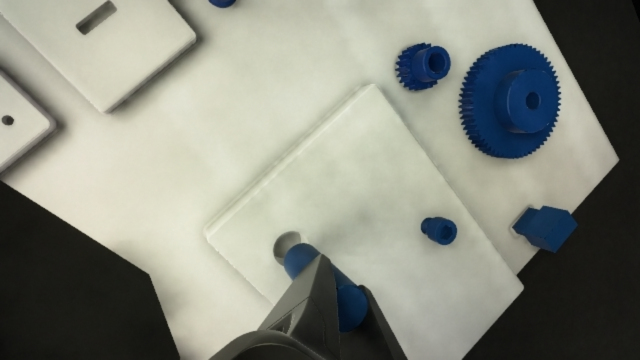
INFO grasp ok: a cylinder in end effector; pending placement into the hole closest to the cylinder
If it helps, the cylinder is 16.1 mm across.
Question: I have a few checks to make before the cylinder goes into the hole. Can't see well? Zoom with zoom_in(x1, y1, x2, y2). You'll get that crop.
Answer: zoom_in(250, 190, 360, 300)
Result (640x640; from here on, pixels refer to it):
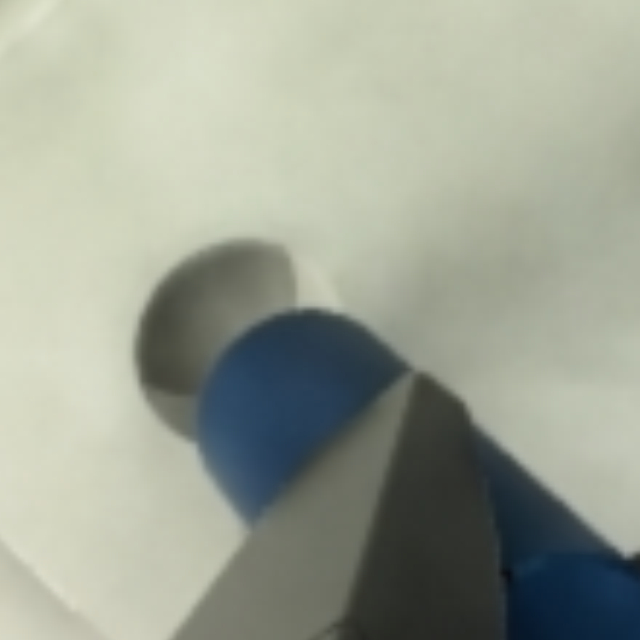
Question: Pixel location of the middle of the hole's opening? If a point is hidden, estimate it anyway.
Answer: (241, 345)
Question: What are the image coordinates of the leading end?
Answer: (298, 412)
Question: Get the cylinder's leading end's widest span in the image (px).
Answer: 220 px
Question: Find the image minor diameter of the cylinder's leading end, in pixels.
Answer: 196 px
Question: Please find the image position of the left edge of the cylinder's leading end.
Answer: (192, 424)
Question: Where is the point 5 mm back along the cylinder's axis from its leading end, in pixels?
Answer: (318, 434)
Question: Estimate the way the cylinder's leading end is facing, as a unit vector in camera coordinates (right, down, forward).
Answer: [-0.33, -0.13, 0.93]
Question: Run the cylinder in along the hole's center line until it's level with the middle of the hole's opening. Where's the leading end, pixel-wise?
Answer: (254, 363)
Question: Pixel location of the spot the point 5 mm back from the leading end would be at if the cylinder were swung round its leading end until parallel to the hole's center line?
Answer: (317, 433)
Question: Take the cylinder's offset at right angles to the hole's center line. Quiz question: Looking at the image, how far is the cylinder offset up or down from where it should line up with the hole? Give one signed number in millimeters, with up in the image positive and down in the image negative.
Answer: -1.6 mm
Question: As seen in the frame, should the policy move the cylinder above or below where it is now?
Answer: Above
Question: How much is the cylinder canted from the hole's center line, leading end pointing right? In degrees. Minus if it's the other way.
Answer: -1
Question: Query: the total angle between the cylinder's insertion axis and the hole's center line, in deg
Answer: 1 degree
